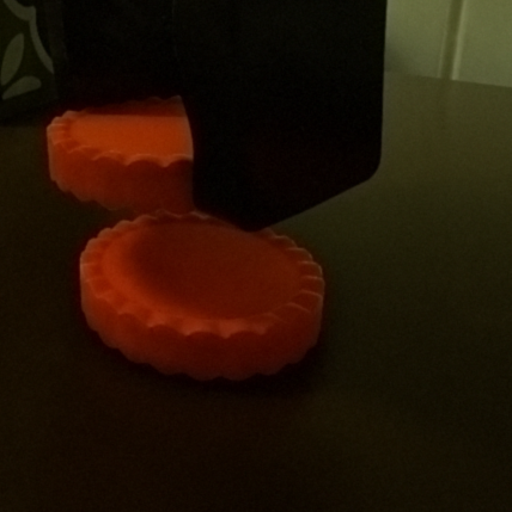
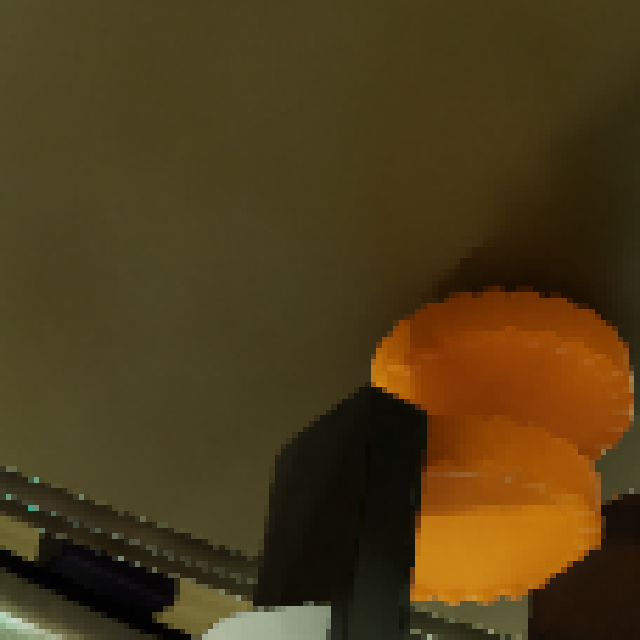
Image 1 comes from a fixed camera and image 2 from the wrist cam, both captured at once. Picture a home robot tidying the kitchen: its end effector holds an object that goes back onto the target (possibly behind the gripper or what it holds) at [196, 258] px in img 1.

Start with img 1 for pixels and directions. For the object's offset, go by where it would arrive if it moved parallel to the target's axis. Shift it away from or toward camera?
Toward
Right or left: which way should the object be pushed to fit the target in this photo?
It should be pushed to the right.
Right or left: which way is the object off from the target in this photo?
It's off to the left.
